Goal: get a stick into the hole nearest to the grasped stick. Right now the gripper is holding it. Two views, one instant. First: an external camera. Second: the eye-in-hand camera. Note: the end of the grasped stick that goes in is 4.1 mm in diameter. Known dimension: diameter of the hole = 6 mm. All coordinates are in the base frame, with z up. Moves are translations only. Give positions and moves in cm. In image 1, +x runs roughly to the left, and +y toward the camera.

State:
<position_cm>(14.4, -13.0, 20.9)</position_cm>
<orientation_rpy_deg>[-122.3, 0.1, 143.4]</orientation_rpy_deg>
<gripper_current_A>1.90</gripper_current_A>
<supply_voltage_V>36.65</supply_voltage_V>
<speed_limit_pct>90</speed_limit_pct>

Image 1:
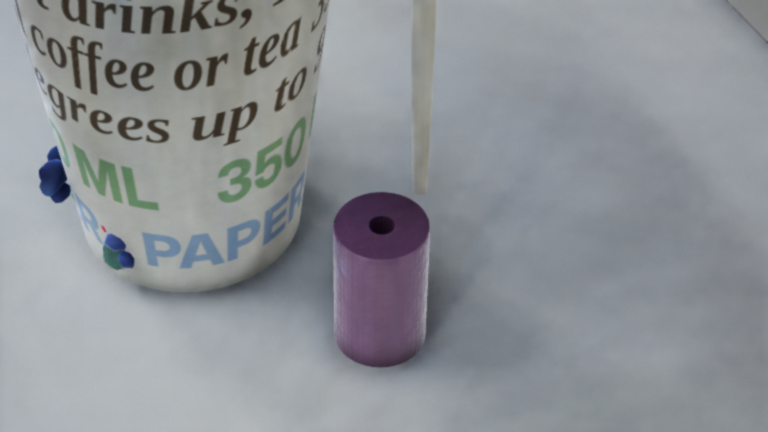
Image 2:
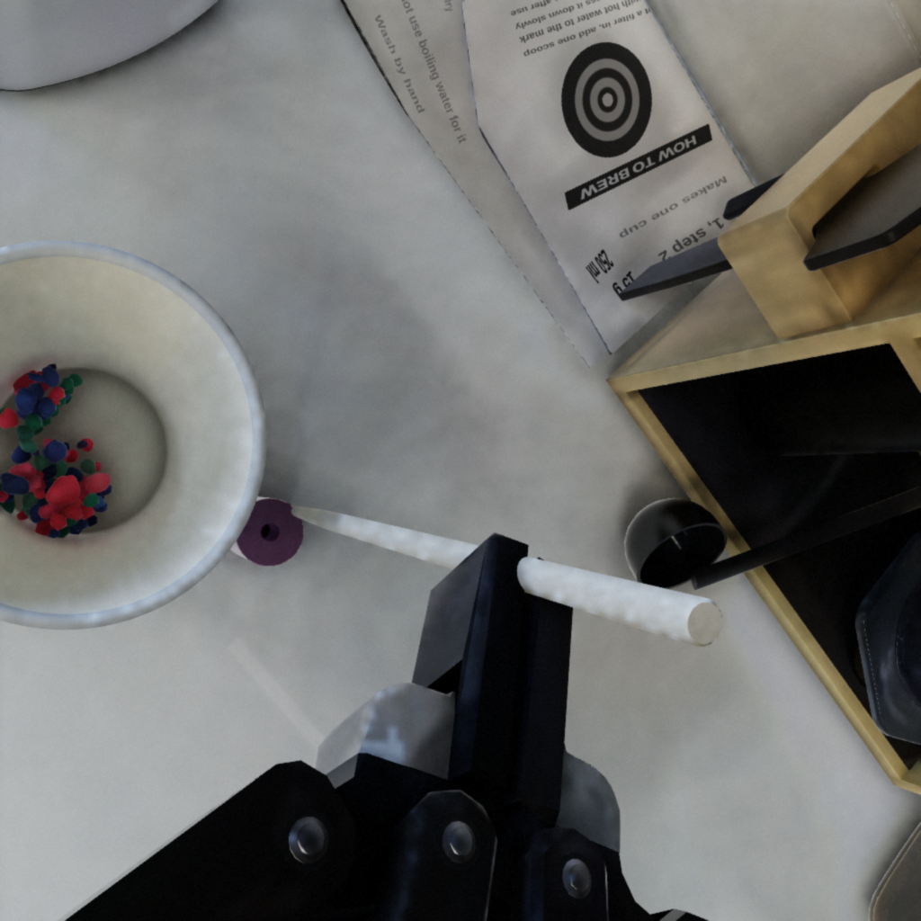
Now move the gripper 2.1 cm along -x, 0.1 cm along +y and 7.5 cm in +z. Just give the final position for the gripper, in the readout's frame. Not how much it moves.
(12.3, -12.9, 28.4)
